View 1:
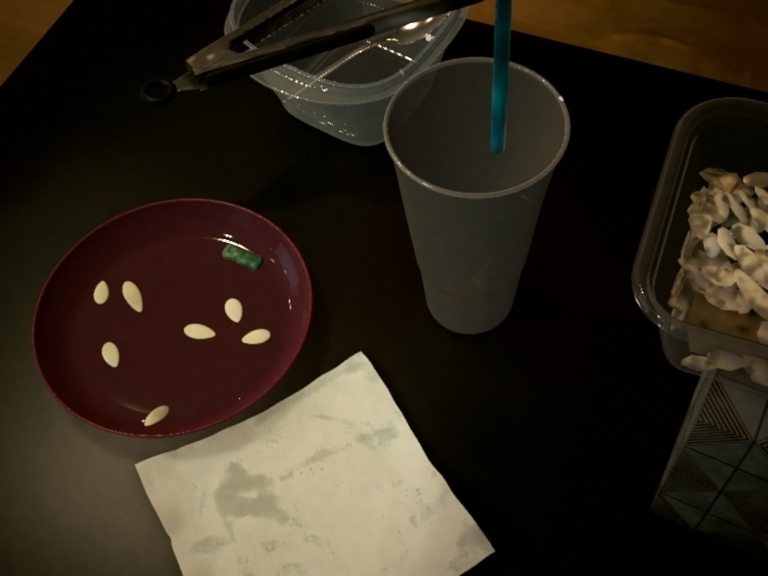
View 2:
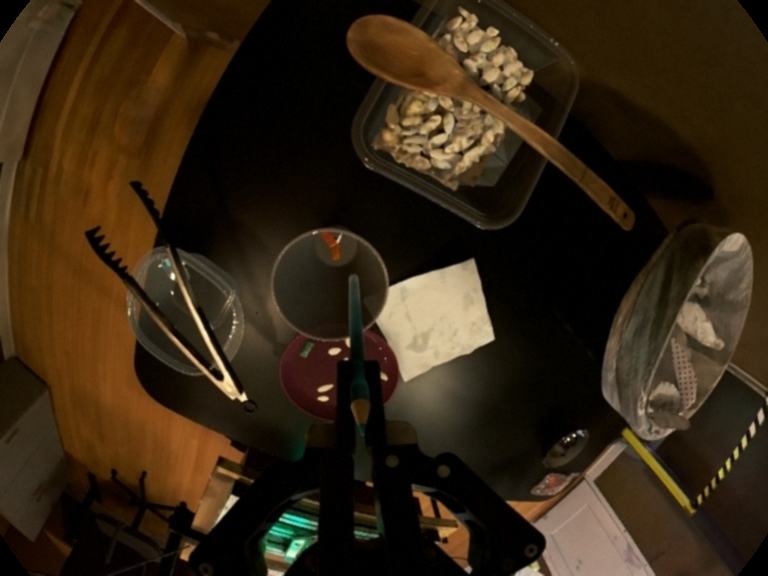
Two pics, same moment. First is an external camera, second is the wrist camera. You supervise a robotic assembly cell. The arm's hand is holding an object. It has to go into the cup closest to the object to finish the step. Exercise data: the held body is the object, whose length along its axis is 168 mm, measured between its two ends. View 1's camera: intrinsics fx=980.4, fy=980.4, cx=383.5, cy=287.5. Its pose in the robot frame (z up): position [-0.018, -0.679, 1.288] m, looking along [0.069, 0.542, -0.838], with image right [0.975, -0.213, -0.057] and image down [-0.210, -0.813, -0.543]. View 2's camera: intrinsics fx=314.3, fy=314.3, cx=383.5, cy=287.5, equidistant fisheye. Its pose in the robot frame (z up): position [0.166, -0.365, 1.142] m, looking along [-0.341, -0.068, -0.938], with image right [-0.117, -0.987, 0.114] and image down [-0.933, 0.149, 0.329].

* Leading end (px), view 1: (497, 149)
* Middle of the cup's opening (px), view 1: (476, 123)
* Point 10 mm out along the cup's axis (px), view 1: (476, 109)
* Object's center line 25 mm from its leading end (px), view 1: (499, 116)
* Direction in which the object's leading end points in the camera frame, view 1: [0.07, 0.55, 0.83]
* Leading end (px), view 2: (353, 278)
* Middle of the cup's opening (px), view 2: (329, 288)
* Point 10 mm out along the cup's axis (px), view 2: (328, 292)
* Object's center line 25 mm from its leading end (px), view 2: (354, 288)
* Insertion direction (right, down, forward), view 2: [-0.11, -0.33, 0.94]
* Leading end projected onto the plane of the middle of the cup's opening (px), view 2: (353, 278)
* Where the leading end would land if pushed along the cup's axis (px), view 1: (497, 150)
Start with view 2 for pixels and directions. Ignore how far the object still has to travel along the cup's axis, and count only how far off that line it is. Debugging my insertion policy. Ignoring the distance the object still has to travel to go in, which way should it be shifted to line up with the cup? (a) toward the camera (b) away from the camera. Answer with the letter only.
b
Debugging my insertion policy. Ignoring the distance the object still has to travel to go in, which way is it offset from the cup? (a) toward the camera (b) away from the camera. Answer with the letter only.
a
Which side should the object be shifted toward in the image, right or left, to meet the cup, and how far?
Left, 20 mm
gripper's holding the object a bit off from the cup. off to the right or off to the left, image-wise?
to the right
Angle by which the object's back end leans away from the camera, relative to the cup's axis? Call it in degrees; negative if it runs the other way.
1
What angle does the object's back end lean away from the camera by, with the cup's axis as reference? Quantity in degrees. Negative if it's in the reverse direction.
1
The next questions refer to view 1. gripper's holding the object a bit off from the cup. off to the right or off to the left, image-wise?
to the right
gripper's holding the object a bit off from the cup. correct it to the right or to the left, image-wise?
to the left
